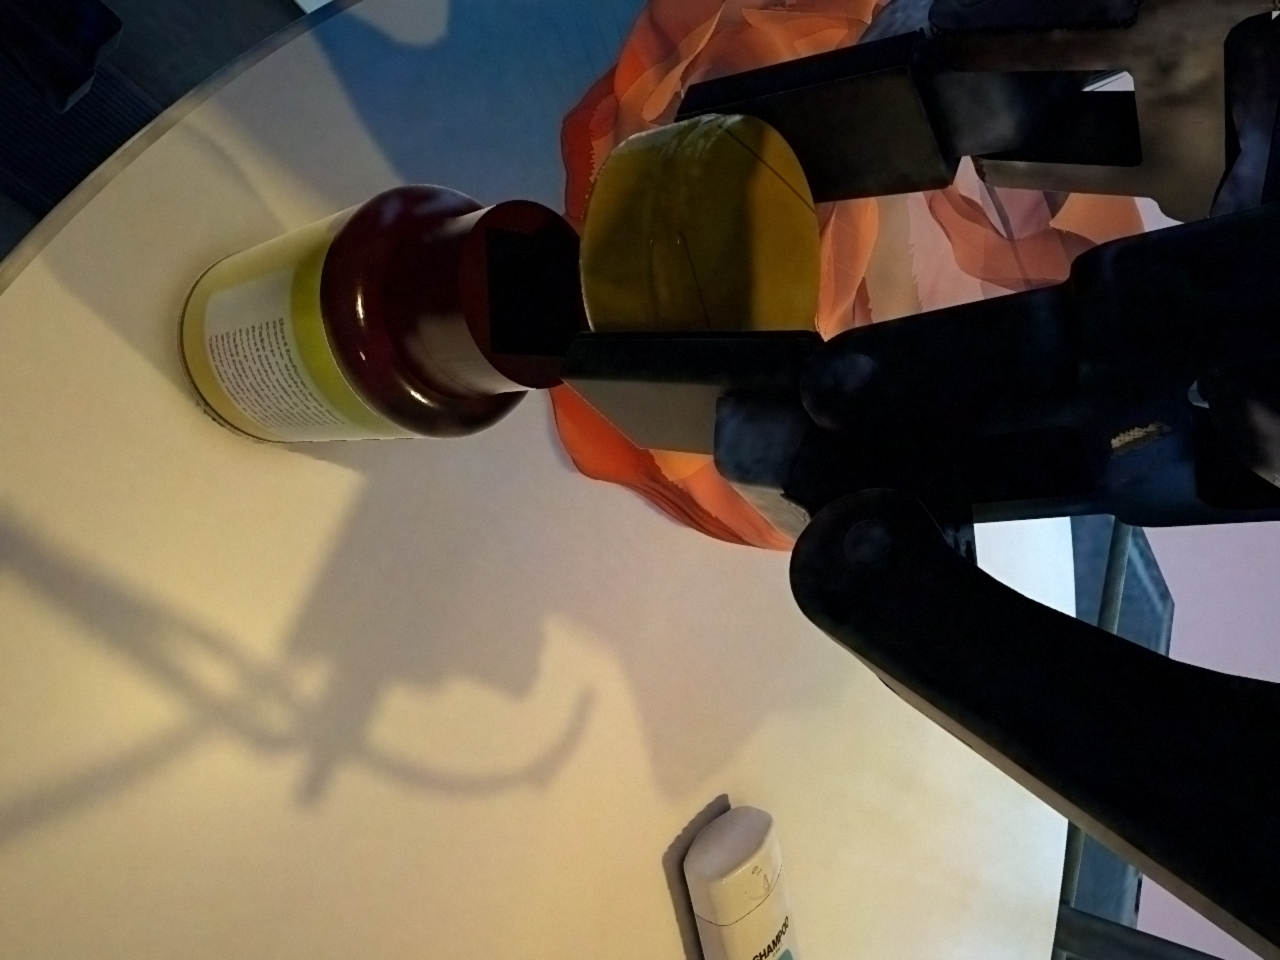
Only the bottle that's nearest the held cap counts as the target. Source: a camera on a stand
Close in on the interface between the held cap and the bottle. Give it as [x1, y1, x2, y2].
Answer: [370, 100, 890, 620]
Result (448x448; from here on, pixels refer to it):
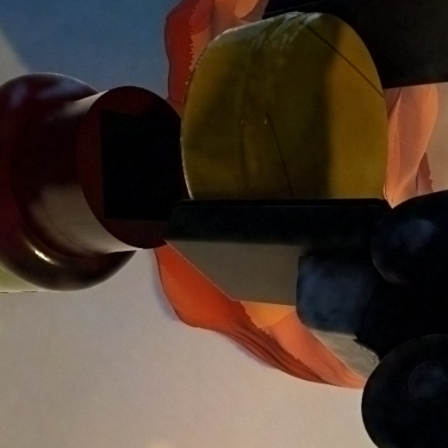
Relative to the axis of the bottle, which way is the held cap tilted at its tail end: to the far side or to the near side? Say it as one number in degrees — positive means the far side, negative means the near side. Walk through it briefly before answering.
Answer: Leading end at (257,147)
10 mm back along its center line: (304,143)
If it were straight, that would be at (302,138)
The difference has a component of 1.3 px to the far side
At about 3.48 px/mm, that's 1.3 / 3.48 = 0.4 mm
Its tail end leans asin(0.4 / 10) = 2° that way, so its leading end points to the near side
Final answer: 2
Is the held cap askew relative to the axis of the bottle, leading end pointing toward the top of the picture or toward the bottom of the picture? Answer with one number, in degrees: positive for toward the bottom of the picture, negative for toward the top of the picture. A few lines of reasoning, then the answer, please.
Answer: Leading end at (257,147)
10 mm back along its center line: (304,143)
If it were straight, that would be at (302,138)
The difference has a component of 5.8 px toward the bottom of the picture
At about 6.12 px/mm, that's 5.8 / 6.12 = 0.9 mm
Its tail end leans asin(0.9 / 10) = 5° that way, so its leading end points toward the top of the picture
Final answer: -5
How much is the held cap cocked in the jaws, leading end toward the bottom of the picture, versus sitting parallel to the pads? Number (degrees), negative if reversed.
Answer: 1
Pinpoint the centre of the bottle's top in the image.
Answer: (143,168)
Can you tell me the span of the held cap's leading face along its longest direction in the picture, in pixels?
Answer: 235 px
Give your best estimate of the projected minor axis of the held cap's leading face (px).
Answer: 136 px
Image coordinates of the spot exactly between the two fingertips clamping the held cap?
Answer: (244,144)
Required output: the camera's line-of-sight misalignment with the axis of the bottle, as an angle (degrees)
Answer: 42°
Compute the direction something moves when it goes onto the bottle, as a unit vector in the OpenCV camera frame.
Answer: [-0.74, -0.02, 0.67]
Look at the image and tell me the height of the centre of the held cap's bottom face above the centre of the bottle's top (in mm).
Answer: 30.1 mm
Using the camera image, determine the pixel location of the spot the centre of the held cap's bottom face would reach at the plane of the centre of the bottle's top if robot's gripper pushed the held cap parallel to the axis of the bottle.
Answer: (145,169)
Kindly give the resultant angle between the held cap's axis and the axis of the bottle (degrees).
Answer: 6°
